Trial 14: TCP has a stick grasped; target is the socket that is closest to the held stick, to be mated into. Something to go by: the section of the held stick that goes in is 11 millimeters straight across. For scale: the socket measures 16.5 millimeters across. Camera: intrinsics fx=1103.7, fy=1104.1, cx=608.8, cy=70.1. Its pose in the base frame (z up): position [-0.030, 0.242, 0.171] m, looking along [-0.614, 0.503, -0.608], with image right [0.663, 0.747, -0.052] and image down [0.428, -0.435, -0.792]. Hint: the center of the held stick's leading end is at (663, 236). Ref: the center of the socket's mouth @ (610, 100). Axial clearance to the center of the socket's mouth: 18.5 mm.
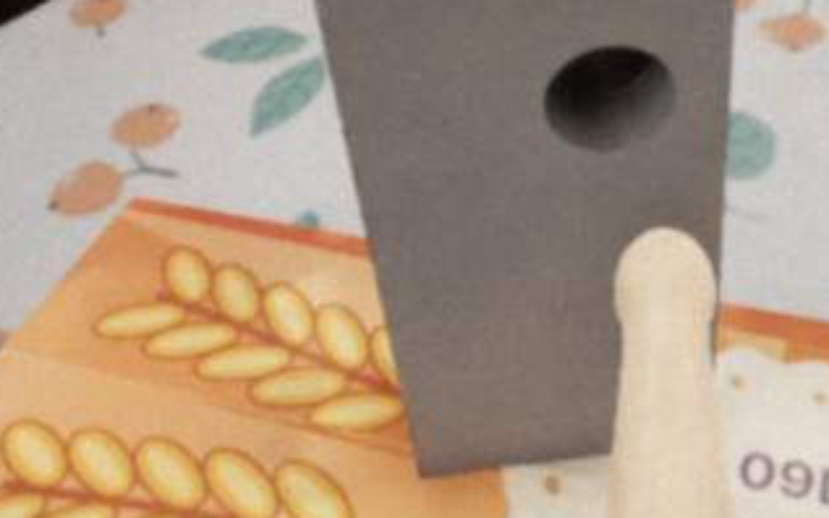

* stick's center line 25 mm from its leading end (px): (668, 444)
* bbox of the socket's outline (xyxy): [544, 46, 676, 151]
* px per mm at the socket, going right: 8.1
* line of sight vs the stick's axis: 53°
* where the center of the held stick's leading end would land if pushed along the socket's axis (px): (638, 131)
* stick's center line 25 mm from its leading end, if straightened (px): (708, 423)

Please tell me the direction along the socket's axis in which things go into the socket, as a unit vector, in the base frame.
[-0.83, 0.56, 0.00]

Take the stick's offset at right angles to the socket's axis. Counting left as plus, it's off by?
-3 mm

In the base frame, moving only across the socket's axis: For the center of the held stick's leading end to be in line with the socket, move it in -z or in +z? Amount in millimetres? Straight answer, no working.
+z, 6 mm

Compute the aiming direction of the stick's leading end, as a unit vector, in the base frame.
[-0.73, 0.68, 0.12]

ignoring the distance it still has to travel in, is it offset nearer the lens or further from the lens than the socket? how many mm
further from the lens, 6 mm

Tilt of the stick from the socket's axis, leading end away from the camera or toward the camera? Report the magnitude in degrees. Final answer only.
toward, 6°

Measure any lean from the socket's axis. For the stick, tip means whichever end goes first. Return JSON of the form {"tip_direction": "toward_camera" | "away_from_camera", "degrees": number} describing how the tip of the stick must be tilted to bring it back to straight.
{"tip_direction": "away_from_camera", "degrees": 6}

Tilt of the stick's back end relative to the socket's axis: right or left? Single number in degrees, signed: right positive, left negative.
-10

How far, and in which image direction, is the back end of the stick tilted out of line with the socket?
10° to the left
